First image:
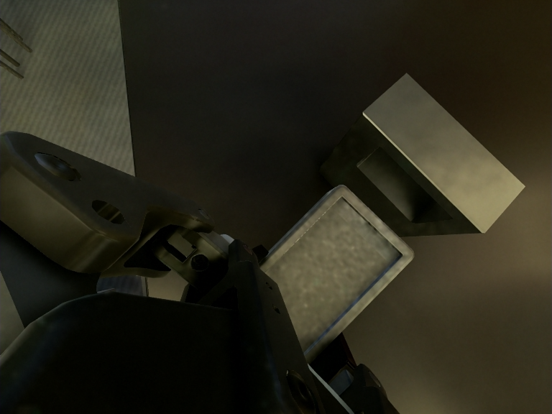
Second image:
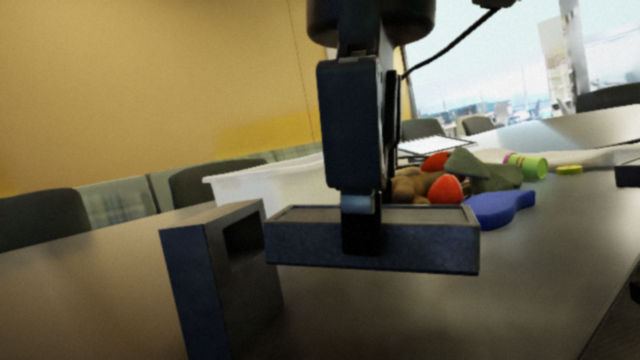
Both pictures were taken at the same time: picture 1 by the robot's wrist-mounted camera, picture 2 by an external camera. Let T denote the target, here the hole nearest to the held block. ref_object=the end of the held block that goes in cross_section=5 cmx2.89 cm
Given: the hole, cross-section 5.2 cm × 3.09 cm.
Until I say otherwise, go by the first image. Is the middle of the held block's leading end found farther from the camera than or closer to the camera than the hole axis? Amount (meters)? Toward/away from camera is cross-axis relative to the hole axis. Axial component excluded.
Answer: closer, 0.003 m
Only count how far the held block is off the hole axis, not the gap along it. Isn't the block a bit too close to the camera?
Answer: Yes
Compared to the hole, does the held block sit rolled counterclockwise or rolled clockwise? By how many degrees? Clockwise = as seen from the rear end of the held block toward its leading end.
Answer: counterclockwise, 0.1 degrees
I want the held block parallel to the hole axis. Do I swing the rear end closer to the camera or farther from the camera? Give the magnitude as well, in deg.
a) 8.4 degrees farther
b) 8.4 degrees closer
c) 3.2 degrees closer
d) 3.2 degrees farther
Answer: b
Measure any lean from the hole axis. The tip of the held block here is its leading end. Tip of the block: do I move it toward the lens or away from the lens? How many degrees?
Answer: Away from the lens, 8.4°
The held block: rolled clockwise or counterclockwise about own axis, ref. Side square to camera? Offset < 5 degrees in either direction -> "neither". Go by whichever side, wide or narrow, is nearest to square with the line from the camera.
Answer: clockwise
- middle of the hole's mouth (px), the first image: (398,188)
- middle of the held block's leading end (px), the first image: (368,217)
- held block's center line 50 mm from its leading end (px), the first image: (303,283)
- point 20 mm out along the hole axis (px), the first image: (374,211)
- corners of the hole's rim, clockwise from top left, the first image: (355,165), (379,144), (453,219), (413,224)
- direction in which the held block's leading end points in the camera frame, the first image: [0.71, -0.71, 0.02]
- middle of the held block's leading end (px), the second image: (277,231)
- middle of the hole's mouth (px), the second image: (246,239)
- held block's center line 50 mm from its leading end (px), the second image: (349,233)
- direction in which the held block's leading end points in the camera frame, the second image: [-0.96, 0.01, 0.27]
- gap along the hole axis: 0.026 m
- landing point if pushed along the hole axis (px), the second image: (245,235)
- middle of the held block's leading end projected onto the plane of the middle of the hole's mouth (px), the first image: (400,186)
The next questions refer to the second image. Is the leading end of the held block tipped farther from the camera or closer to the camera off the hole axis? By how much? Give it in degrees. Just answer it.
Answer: closer, 4.0 degrees
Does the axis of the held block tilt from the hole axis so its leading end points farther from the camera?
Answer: no
